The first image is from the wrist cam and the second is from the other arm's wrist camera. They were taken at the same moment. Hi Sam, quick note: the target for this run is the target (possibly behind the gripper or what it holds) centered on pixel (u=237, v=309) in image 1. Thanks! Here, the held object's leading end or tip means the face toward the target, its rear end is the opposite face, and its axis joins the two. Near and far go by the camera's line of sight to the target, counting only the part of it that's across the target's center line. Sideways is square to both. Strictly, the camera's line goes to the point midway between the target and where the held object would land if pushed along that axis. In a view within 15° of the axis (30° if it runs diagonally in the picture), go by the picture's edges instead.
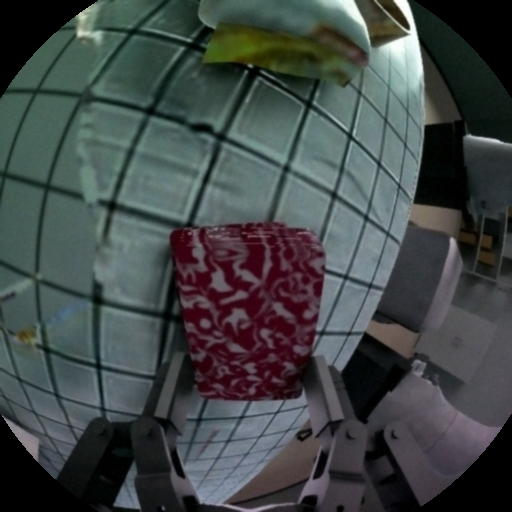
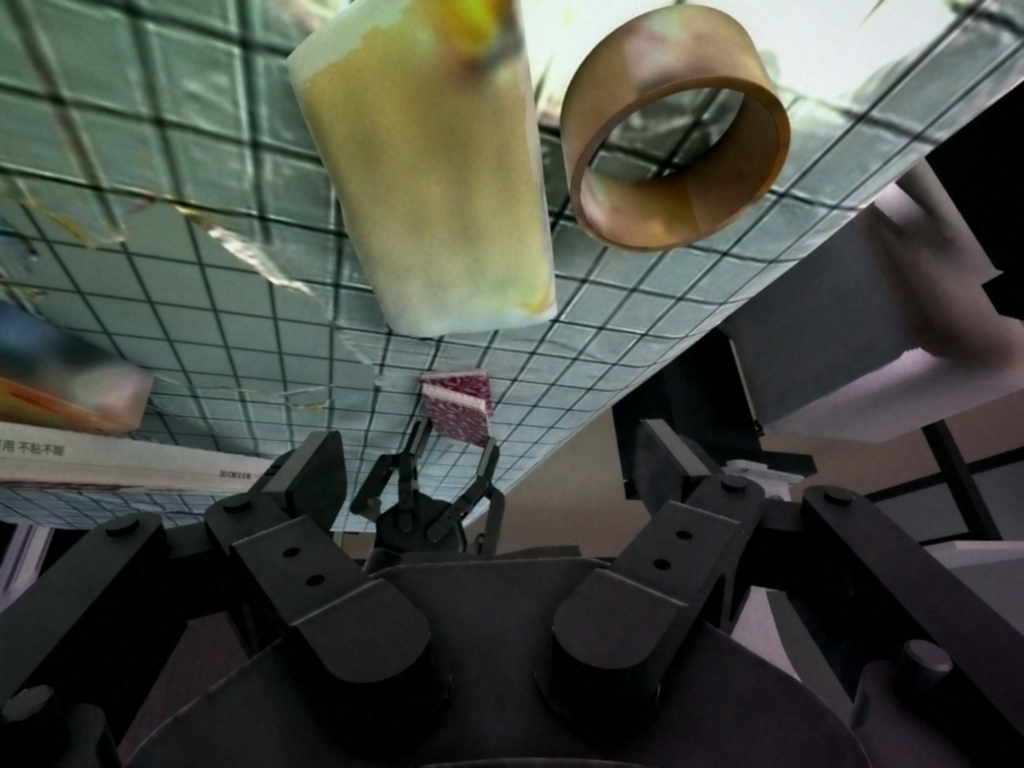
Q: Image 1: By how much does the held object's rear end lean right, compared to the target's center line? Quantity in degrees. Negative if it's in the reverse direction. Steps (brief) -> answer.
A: Leading end at (247, 324)
10 mm back along its center line: (247, 336)
If it were straight, that would be at (256, 335)
The difference has a component of 7.3 px left
At about 2.34 px/mm, that's 7.3 / 2.34 = 3.1 mm
Its rear end leans asin(3.1 / 10) = 18° that way, so its leading end points right
Final answer: -18
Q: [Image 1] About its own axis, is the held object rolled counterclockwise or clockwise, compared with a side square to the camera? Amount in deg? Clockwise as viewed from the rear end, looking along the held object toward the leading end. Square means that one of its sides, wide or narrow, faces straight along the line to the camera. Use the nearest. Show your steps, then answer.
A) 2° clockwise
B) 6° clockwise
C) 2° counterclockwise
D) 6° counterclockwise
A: Across its leading end, its midline runs from (187, 322) to (308, 321)
Square to the camera, that would run from (187, 321) to (308, 323)
So it's rolled about 2° counterclockwise
Final answer: C
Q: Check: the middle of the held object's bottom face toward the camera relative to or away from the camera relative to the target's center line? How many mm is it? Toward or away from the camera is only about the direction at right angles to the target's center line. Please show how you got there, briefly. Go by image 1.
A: Image 1: leading end at (247, 324), target at (237, 309)
Image 2: leading end at (459, 413), target at (459, 399)
Let g be the gap along the axis, d the offset away from image 1's camera, and s the offset to the right in image 1
s ≈ 0.2 mm
In image 1 it looks 8.2 mm out along the axis: 0.56 g + 0.83 d = 8.2
In image 2 it looks 12.8 mm out along the axis: 0.9 g + 0.36 d - 0.25 s = 12.8
Solving: g = 14.1 mm, d = 0.3 mm
Final answer: Away, 0.3 mm
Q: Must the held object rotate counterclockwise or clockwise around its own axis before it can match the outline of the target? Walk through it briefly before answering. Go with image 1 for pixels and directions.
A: Across its leading end, its midline runs from (187, 322) to (308, 321)
Matched to the target, that would run from (187, 324) to (308, 320)
So it's rolled about 2° clockwise
Final answer: Counterclockwise
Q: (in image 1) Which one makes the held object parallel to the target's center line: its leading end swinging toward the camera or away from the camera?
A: Toward
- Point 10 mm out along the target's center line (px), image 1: (243, 319)
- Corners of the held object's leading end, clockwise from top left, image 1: (176, 229), (316, 228), (298, 382), (199, 383)
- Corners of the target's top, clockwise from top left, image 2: (416, 379), (485, 374), (494, 416), (436, 420)
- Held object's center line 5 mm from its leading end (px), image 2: (457, 418)
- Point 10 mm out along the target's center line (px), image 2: (459, 409)
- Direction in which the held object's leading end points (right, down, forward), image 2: [0.31, -0.84, 0.45]
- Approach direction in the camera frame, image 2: [-0.05, -0.88, 0.46]
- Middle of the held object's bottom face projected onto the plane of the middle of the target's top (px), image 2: (459, 399)
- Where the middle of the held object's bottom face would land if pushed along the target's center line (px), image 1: (238, 310)
